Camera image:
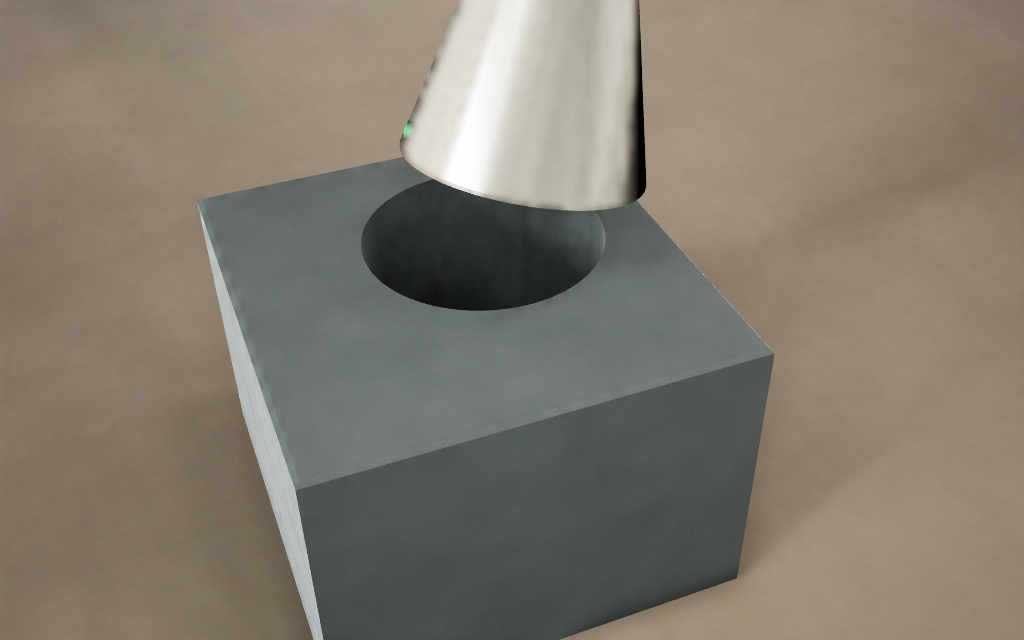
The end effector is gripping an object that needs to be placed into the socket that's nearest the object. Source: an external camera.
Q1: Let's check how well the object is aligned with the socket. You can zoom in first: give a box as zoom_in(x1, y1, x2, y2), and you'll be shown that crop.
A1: zoom_in(230, 0, 760, 530)
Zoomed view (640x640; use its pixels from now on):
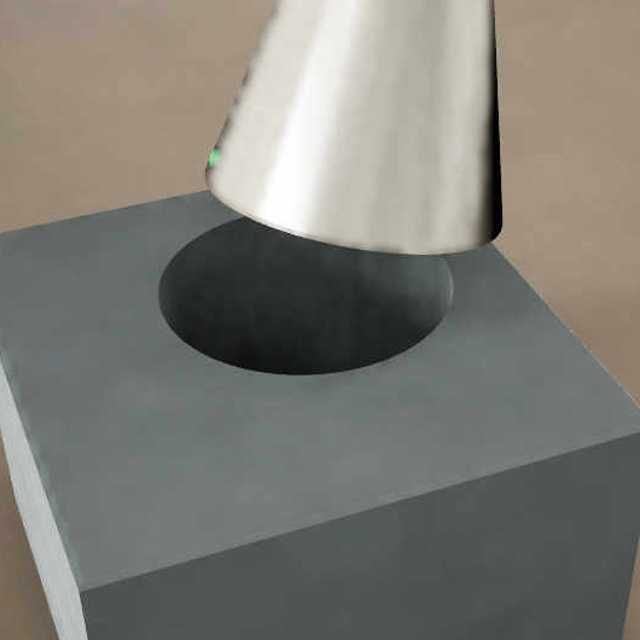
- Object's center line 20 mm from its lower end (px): (381, 48)
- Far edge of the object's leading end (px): (344, 157)
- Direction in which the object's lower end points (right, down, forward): [-0.17, 0.89, 0.42]
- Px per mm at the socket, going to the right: 7.1
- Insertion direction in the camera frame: [0.01, 0.78, 0.62]
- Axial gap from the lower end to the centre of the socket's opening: 15.8 mm
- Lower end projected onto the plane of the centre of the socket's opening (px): (354, 297)
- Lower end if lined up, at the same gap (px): (302, 186)
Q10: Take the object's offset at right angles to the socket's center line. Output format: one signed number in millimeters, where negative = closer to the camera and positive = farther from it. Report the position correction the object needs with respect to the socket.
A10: 3.5
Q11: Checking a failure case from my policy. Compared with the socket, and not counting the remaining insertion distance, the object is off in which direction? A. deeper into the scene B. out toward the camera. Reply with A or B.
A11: B
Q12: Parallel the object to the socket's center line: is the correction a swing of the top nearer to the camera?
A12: Yes
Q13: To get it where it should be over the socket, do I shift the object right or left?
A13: left
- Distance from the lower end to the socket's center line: 7.6 mm
